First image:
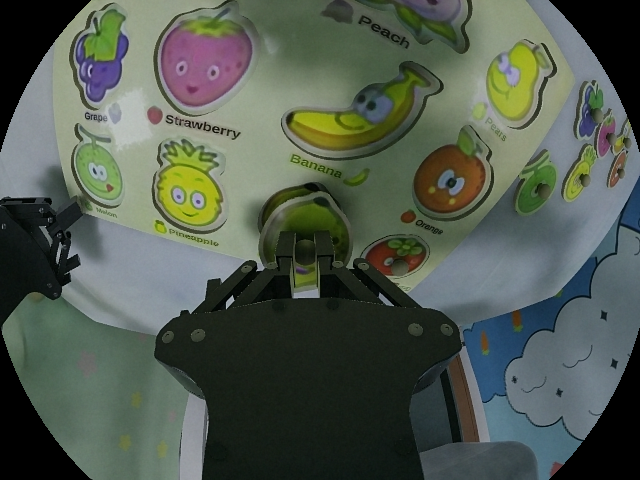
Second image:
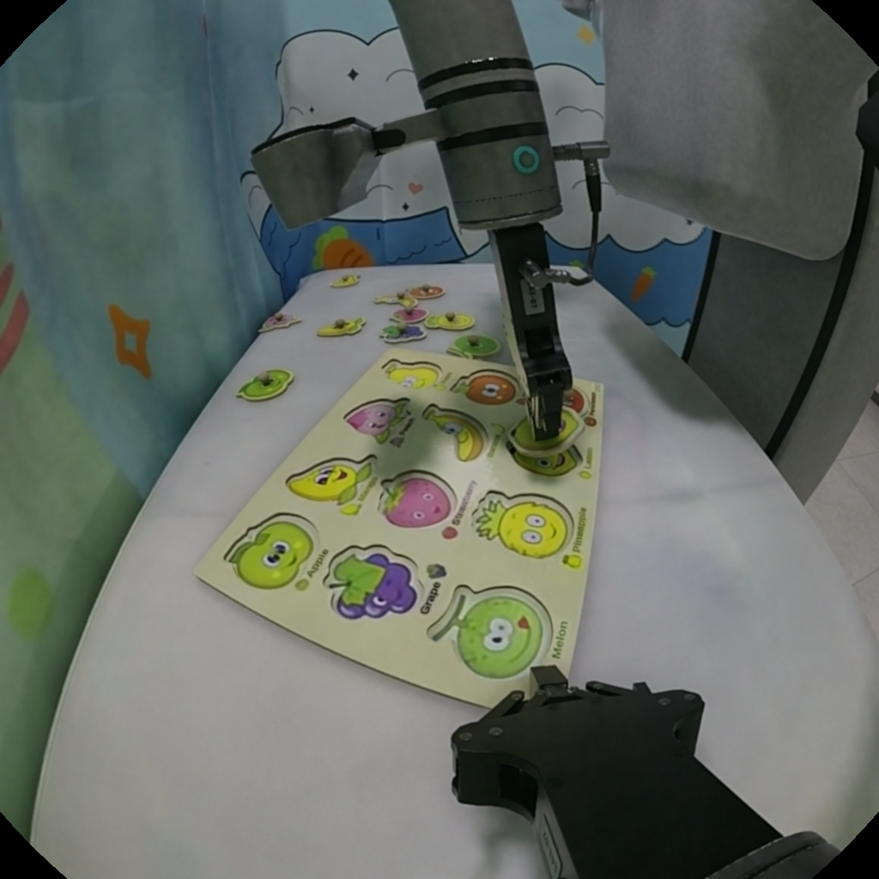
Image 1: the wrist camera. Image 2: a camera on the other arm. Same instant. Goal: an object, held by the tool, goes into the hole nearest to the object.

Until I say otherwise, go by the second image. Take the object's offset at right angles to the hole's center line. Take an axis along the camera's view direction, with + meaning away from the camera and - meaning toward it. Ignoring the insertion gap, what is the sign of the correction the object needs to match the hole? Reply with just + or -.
-

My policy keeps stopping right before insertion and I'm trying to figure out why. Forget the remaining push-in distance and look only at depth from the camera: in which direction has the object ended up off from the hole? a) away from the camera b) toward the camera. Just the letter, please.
a

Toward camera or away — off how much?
2.6 mm away from the camera.

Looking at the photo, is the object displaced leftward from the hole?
Yes

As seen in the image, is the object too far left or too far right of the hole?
Too far left

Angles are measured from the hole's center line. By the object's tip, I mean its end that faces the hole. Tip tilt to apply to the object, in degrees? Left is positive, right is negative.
+24°

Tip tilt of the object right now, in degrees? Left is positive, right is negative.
-24°
